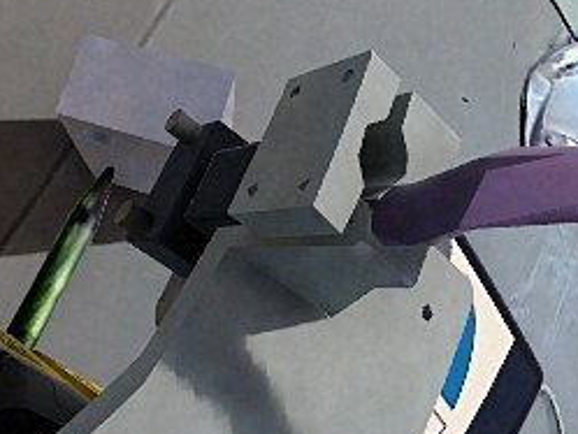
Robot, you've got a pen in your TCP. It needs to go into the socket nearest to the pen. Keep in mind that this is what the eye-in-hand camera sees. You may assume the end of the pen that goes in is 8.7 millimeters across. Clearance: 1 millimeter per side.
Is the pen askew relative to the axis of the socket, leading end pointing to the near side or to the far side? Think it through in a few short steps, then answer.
If it were straight, the pen would be seen about 77° from end-on
It's seen about 68° from end-on
Its back end leans 77 - 68 = 9° to the near side, so its leading end points to the far side
=> Far side

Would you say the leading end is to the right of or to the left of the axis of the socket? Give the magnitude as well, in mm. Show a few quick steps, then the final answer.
Leading end at (112, 165), socket at (98, 137)
Gap along the axis ≈ 6.4 mm
Pushed straight in, it lands at (119, 147)
Its miss has a component of 22.6 px right
Scale that way ≈ 3.17 px/mm
Offset = 22.6 / 3.17 = 7.1 mm
=> Right, 7.1 mm

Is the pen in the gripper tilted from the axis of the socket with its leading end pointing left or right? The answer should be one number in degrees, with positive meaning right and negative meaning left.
+7

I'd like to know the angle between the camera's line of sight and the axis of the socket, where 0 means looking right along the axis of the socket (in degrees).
75°
